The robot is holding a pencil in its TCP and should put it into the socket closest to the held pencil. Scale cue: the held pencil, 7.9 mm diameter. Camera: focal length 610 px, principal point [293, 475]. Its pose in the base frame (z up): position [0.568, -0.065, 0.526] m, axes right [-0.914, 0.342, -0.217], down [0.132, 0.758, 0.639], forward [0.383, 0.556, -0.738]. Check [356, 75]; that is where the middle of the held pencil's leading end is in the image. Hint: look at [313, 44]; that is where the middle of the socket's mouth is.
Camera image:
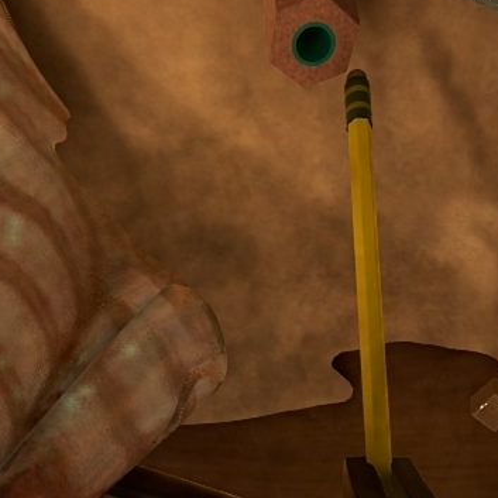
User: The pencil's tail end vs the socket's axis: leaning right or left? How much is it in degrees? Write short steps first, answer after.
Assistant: Leading end at [356, 75]
50 mm back along its center line: [365, 224]
If it were straight, that would be at [377, 205]
The difference has a component of 14.4 px left
At about 3.6 px/mm, that's 14.4 / 3.6 = 4.0 mm
Its tail end leans asin(4.0 / 50) = 5° that way, so its leading end points right
Answer: left, 5°
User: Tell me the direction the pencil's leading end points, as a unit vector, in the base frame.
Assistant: [-0.03, -0.66, -0.75]
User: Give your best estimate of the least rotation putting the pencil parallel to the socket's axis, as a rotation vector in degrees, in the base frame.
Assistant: [7, -5, 4]
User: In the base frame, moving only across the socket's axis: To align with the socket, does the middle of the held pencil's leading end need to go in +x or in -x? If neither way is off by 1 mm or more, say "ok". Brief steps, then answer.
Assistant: Move right ≈ -11.0 mm, along [-0.97, 0.13, -0.18]
Move away from the camera ≈ -12.4 mm, along [0.21, 0.82, -0.53]
x: -11.0 × -0.97 + -12.4 × 0.21 = 8.1 mm
Answer: +x
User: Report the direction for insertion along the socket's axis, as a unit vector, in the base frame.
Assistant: [0.08, -0.55, -0.83]
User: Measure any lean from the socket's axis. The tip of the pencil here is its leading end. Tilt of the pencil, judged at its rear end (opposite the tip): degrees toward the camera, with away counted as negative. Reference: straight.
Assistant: -9°
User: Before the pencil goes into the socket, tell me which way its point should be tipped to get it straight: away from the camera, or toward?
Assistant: Away
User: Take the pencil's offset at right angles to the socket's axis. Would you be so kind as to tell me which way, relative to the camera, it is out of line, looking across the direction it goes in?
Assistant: Away from the camera
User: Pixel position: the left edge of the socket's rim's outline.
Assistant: [296, 49]
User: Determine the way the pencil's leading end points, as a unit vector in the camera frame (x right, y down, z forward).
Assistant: [-0.03, -0.98, 0.18]
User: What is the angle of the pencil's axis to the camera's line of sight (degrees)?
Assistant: 47°
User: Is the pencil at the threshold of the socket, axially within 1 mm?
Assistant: yes
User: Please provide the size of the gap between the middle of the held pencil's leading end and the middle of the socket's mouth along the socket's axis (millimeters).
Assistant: 0.4 mm
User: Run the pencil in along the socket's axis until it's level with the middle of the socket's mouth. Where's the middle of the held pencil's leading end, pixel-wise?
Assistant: [356, 74]
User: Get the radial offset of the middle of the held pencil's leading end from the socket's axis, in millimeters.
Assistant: 16.6 mm
